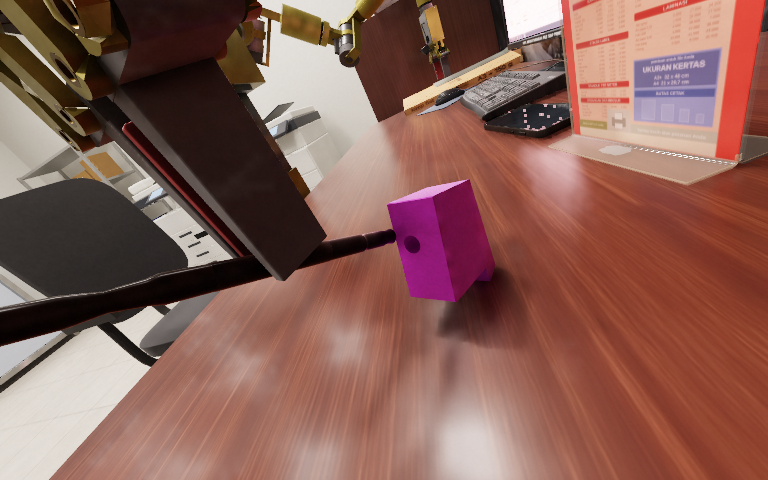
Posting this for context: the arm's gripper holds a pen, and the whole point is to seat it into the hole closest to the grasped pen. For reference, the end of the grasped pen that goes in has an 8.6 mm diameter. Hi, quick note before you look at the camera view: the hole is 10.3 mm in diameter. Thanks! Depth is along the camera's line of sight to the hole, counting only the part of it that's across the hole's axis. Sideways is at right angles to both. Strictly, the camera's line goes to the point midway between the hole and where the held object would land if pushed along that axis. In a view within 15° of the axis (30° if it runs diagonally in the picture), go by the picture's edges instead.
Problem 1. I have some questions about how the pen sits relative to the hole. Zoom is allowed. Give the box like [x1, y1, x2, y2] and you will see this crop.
[330, 190, 430, 290]
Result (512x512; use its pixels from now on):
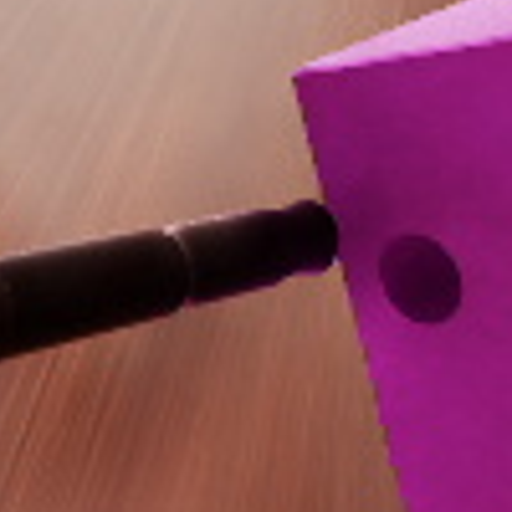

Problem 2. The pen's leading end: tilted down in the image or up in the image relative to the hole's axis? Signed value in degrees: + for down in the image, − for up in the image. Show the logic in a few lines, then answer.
Leading end at [314, 235]
30 mm back along its center line: [108, 283]
If it were straight, that would be at [118, 344]
The difference has a component of 56.2 px up in the image
At about 11.0 px/mm, that's 56.2 / 11.0 = 5.1 mm
Its rear end leans asin(5.1 / 30) = 10° that way, so its leading end points down in the image
Answer: 10

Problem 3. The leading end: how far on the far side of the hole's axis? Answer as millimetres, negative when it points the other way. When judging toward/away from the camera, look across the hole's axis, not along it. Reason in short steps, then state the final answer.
Leading end at [314, 235], hole at [419, 279]
Gap along the axis ≈ 3.4 mm
Pushed straight in, it lands at [332, 225]
Its miss has a component of 46.5 px farther from the camera
Scale that way ≈ 7.12 px/mm
Offset = 46.5 / 7.12 = 6.5 mm
Answer: 6.5

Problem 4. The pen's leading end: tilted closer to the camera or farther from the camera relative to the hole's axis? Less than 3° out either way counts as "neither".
Farther
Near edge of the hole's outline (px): [453, 260]
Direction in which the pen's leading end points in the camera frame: [0.64, -0.16, 0.75]
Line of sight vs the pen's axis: 39°
